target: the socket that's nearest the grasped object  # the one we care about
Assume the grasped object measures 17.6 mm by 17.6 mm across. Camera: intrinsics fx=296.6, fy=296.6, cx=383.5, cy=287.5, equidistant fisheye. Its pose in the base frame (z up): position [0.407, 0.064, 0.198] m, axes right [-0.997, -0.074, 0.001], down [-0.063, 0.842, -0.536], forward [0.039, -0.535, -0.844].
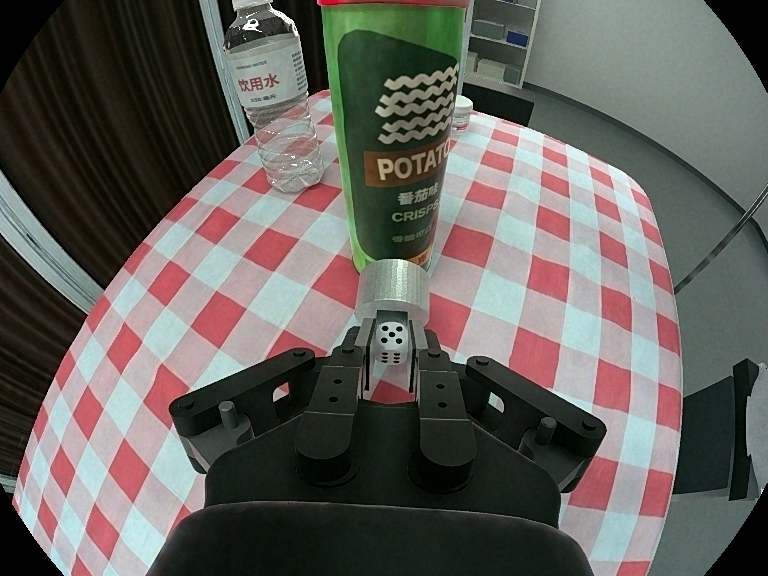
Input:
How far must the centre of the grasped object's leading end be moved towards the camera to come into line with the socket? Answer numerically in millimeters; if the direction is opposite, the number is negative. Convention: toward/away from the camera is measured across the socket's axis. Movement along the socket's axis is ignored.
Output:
-2
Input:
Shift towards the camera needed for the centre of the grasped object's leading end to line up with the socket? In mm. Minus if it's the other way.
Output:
-2
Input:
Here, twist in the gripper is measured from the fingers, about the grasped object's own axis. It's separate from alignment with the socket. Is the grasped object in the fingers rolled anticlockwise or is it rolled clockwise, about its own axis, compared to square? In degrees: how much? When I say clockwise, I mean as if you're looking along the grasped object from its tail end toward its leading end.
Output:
0 deg
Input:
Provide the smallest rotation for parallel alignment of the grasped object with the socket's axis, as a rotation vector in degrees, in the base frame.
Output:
[-10, 0, -1]
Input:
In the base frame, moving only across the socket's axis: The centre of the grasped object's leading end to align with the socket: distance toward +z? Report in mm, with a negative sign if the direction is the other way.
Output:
-2
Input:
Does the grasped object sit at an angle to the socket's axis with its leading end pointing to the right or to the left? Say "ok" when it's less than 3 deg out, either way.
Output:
ok
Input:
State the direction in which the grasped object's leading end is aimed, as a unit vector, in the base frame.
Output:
[0.01, -0.98, -0.17]
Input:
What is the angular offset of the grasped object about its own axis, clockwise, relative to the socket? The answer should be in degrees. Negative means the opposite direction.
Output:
0
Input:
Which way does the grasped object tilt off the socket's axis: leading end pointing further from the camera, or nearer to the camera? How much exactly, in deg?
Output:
Further, 10 deg
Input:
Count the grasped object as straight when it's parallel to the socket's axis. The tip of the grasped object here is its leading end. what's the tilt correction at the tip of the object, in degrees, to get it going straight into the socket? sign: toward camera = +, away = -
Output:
+10°
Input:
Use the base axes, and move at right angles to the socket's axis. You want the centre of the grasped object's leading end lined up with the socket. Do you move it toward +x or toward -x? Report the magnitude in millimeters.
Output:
+x, 1 mm
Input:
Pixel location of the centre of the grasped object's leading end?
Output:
(392, 330)
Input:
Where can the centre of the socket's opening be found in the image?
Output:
(391, 318)
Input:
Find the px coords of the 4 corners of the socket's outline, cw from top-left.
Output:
(374, 309), (409, 311), (407, 326), (375, 324)
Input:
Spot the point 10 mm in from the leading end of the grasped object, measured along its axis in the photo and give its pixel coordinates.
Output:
(391, 345)
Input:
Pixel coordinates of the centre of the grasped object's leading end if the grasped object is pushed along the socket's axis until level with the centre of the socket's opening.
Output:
(393, 317)
